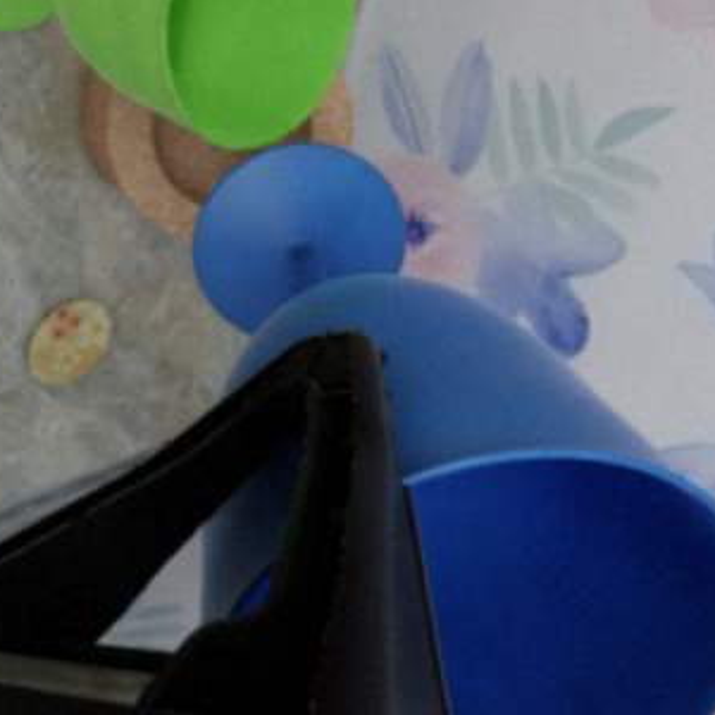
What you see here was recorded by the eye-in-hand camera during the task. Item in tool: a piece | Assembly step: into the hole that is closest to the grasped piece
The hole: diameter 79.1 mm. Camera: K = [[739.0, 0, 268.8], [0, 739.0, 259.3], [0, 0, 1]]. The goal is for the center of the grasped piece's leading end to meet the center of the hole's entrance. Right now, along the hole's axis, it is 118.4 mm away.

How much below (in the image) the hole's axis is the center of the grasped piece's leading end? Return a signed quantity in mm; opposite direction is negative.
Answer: 16.6
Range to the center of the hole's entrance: 36.5 cm
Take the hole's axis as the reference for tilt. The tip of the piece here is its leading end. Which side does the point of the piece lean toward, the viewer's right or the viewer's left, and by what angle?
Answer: The viewer's right, 2°
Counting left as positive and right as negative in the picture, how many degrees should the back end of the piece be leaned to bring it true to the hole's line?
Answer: -2°
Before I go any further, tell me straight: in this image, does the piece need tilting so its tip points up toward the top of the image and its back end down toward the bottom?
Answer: No
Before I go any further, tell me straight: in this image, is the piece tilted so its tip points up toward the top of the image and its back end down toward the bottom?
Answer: Yes
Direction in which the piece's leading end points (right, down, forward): [-0.13, -0.39, 0.91]
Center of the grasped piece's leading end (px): (300, 247)
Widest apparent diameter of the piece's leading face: 216 px
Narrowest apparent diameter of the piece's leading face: 196 px
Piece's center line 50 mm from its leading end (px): (329, 313)
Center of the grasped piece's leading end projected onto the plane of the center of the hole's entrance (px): (252, 166)
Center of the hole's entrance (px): (233, 133)
